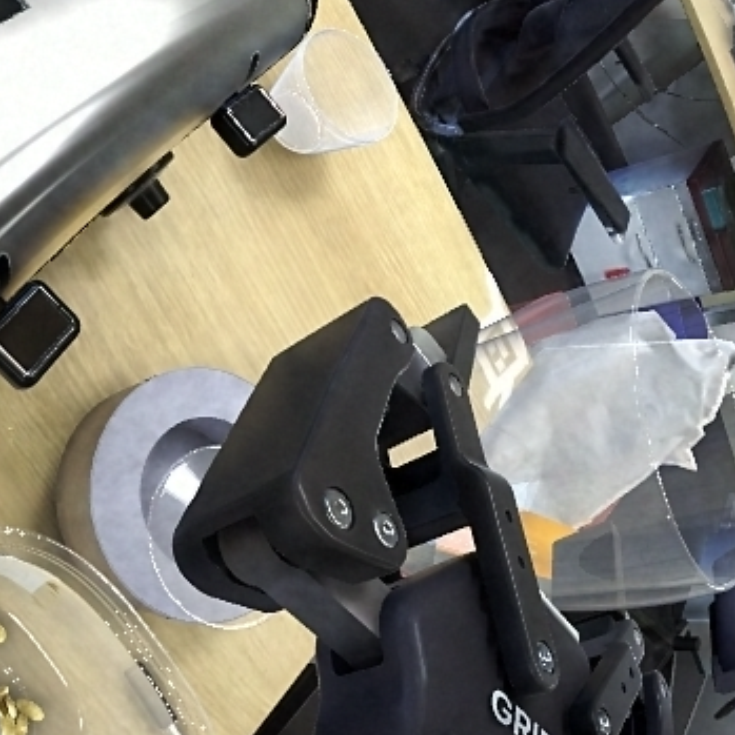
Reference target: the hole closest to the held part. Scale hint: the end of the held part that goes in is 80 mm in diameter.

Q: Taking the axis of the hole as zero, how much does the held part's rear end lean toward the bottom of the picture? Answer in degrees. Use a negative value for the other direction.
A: -7

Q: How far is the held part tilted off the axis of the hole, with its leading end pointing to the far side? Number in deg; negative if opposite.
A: -1

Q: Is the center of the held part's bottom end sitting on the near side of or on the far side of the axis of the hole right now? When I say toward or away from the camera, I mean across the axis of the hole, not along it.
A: Near side

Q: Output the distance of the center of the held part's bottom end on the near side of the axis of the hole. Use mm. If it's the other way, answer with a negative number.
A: 26.1
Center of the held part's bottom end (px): [229, 537]
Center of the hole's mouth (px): [210, 495]
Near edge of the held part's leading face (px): [146, 540]
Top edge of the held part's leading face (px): [220, 445]
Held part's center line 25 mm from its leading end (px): [262, 530]
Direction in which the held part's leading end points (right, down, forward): [-0.77, 0.22, 0.60]
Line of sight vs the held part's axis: 33°
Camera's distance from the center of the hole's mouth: 36.6 cm
